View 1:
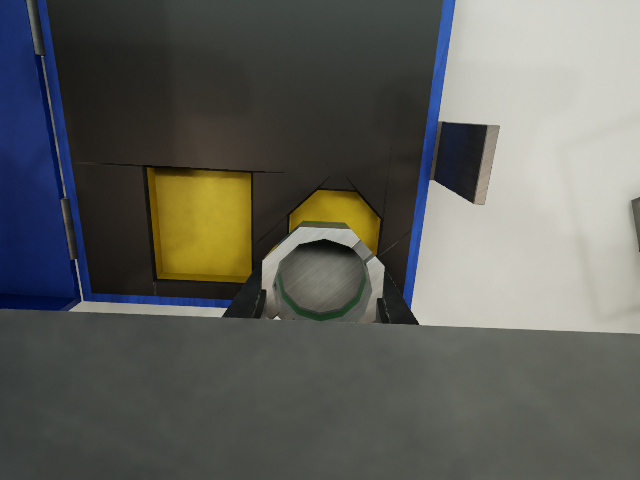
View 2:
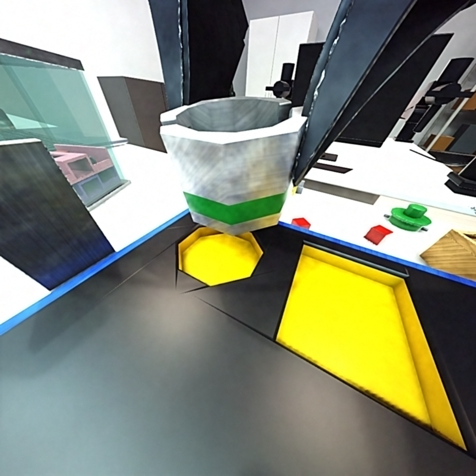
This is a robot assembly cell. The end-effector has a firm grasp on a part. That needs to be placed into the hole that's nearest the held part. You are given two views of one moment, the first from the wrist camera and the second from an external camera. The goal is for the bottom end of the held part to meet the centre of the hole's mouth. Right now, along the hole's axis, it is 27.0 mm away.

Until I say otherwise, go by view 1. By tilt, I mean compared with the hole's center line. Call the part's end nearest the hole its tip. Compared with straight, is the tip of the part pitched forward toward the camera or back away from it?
The tip is pitched back away from the camera.
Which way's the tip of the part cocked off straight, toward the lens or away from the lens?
Away
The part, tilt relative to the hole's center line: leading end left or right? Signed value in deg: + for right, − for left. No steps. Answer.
-1
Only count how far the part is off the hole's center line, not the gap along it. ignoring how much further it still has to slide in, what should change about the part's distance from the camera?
make it closer
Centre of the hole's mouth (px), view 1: (333, 236)
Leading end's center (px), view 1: (321, 270)
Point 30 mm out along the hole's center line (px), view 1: (335, 259)
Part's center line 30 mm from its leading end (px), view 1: (322, 288)
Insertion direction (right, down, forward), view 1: [0.00, -0.32, 0.95]
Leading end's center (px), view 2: (238, 197)
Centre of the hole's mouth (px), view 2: (220, 246)
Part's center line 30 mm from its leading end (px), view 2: (233, 112)
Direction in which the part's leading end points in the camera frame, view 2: [0.04, 0.62, 0.78]
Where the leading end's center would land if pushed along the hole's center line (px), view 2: (235, 242)
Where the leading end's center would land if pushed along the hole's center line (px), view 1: (321, 248)
